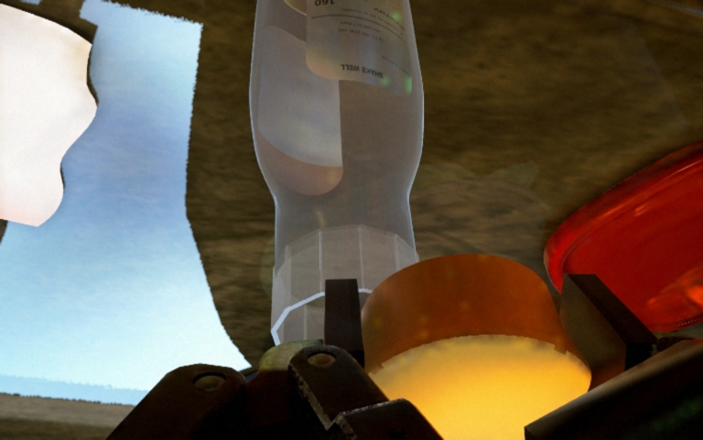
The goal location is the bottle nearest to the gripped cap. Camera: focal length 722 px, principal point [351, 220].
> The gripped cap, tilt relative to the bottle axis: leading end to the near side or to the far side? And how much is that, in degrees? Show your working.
If it were straight, the gripped cap would be seen about 57° from end-on
It's seen about 54° from end-on
Its tail end leans 57 - 54 = 3° to the near side, so its leading end points to the far side
Final answer: 3 degrees to the far side
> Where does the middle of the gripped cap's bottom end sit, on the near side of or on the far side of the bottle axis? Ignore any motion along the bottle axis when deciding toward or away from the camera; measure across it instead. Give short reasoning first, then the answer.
Leading end at [455, 316], bottle at [350, 334]
Gap along the axis ≈ 6.3 mm
Pushed straight on, it lands at [452, 294]
Its miss has a component of 30.0 px to the near side
Scale that way ≈ 2.22 px/mm
Offset = 30.0 / 2.22 = 13.5 mm
Final answer: near side
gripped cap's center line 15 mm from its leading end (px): [464, 370]
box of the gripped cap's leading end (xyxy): [361, 253, 551, 368]
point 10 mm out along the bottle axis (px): [352, 368]
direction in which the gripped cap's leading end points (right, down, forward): [-0.03, -0.72, 0.70]
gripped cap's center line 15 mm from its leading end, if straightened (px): [464, 372]
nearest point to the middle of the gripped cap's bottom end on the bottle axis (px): [351, 355]
